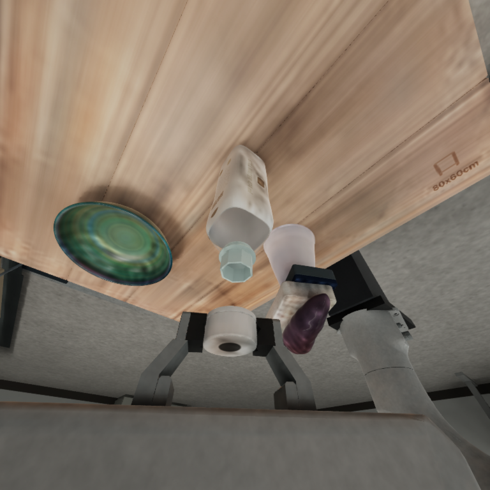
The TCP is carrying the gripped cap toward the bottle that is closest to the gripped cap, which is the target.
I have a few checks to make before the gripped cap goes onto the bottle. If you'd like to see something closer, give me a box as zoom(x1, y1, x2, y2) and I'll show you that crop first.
zoom(160, 250, 290, 380)
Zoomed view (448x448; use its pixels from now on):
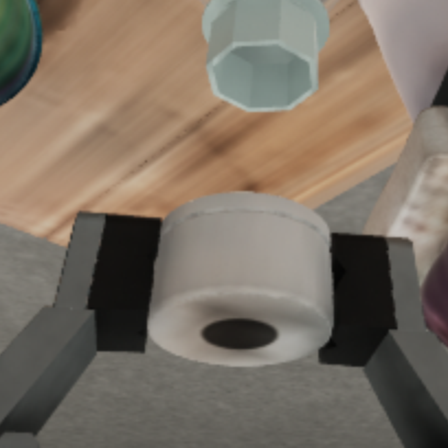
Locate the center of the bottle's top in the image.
(262, 77)
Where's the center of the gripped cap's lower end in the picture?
(244, 236)
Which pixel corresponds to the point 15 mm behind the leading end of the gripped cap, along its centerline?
(240, 319)
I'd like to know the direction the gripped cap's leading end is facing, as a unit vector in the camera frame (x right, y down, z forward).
[0.00, -0.67, 0.74]
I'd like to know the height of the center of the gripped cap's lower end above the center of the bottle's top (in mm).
38.0 mm
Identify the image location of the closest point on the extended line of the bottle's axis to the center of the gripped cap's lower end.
(253, 236)
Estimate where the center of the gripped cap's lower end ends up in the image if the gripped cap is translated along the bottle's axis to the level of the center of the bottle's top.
(256, 77)
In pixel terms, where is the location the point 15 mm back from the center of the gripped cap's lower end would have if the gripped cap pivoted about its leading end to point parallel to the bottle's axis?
(238, 319)
